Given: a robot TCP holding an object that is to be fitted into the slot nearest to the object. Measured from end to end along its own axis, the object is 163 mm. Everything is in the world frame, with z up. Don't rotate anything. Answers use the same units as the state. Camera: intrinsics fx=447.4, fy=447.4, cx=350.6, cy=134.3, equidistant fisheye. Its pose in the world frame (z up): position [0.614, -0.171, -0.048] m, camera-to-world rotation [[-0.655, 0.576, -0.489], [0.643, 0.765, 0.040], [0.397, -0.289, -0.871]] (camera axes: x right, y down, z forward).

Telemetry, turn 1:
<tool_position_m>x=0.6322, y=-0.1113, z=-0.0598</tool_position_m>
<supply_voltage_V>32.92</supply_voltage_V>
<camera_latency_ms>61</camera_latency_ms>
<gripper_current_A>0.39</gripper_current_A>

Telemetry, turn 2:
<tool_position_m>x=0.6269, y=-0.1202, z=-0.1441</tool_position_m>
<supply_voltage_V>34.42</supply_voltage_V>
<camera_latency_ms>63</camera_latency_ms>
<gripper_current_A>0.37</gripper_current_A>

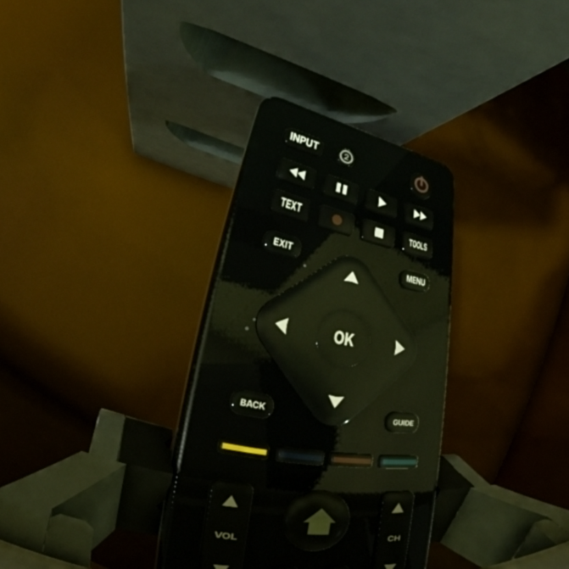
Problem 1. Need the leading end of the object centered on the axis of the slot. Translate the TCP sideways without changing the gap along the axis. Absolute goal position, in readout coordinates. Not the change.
x=0.6393, y=-0.1399, z=-0.1390
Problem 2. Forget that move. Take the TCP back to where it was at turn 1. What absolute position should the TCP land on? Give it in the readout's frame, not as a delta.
x=0.6322, y=-0.1113, z=-0.0598
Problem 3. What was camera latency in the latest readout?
63 ms
